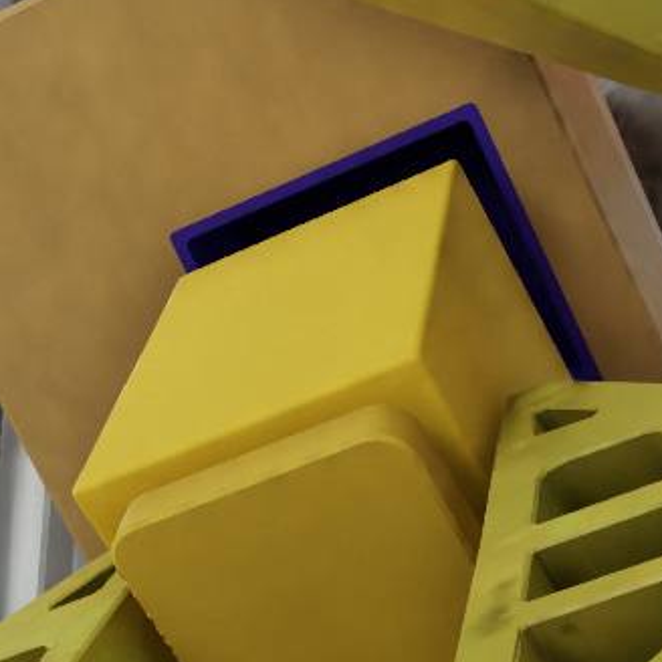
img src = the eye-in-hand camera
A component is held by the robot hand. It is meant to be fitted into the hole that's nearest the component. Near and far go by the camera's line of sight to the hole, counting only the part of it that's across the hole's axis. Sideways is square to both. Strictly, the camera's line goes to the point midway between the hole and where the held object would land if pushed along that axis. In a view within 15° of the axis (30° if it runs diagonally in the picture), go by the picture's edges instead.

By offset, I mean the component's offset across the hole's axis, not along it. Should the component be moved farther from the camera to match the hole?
No

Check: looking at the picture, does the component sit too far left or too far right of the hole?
Too far right

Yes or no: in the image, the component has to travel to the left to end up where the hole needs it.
Yes

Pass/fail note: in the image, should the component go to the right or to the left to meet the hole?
To the left

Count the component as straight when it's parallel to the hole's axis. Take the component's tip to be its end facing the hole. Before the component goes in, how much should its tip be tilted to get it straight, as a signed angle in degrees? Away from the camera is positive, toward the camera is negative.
+7°

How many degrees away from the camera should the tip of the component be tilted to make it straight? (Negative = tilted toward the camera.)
7°

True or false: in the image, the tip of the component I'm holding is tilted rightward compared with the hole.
False

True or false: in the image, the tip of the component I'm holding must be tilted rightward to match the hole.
True
